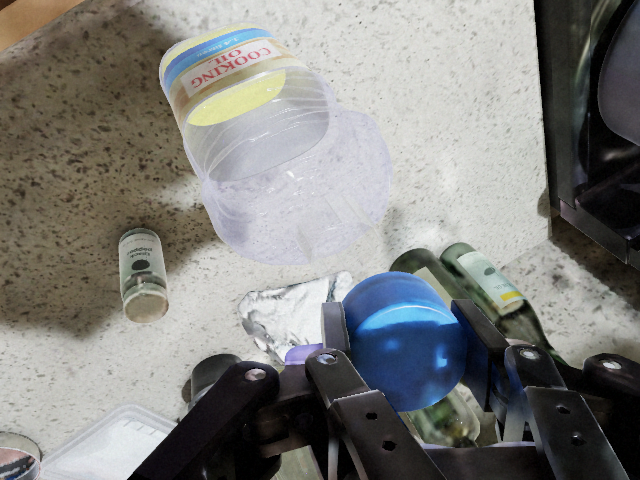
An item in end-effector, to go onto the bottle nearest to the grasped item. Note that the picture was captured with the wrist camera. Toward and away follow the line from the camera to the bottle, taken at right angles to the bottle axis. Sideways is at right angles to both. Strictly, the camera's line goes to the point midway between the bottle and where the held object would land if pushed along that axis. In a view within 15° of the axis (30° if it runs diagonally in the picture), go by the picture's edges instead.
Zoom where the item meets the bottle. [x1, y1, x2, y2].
[230, 170, 470, 410]
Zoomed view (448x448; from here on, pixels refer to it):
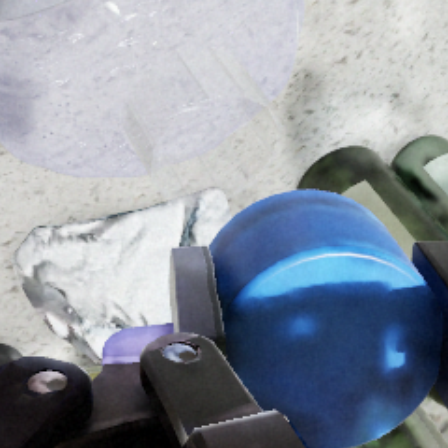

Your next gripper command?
Swing the item's tail end 5 deg right and 25 deg away from the camera, pivoting on its leading end. Shift the item 0.8 mm right and 5.6 mm away from the camera. Then push it straight on.

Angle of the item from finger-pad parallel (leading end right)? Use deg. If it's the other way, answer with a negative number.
-2

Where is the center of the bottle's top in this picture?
(217, 152)

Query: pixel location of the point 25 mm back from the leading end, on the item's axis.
(328, 352)

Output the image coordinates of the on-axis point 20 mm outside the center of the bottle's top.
(251, 204)

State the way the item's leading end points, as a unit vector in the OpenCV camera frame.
[-0.07, -0.33, 0.94]

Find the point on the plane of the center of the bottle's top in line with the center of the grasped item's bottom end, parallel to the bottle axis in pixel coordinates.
(206, 141)
